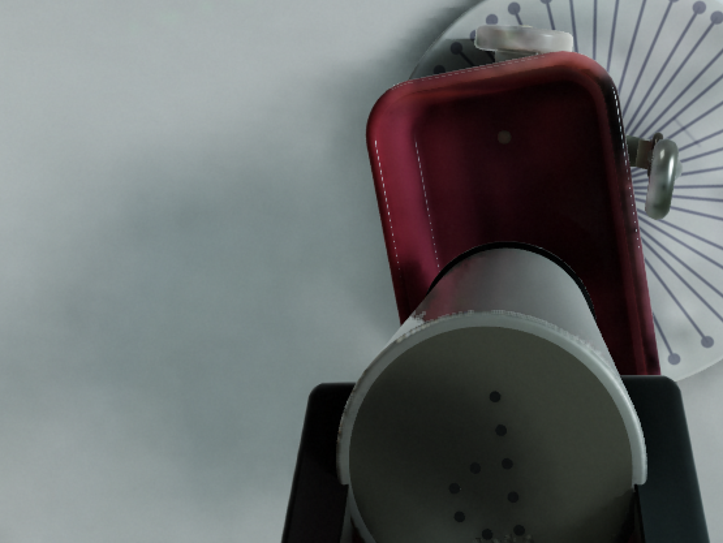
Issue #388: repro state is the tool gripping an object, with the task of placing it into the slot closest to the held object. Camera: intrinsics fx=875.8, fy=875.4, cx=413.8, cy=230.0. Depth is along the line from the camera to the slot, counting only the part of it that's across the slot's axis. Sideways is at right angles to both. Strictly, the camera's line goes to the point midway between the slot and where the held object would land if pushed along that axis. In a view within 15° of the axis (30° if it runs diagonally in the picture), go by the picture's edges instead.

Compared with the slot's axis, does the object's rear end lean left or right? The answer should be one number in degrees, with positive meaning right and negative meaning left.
3
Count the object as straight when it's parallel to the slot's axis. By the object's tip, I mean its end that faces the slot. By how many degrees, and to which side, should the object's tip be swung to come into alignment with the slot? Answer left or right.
3 degrees, right
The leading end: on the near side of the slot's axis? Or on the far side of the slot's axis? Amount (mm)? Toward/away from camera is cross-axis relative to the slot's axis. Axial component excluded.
1.2 mm to the far side
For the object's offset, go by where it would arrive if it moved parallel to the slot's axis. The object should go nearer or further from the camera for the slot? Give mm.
Nearer, 1.2 mm.
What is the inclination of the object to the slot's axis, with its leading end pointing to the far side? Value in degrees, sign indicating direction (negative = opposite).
7
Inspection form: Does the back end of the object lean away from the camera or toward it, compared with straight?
The back end leans 7° toward the camera.
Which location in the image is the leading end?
[507, 327]
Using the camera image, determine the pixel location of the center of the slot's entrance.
[520, 321]
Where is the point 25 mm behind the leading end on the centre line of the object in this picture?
[503, 353]
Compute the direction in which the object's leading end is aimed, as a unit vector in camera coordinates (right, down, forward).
[0.13, -0.06, 0.99]
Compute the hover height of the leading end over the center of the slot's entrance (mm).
4.3
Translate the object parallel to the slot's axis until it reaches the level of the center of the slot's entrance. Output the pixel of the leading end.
[509, 322]
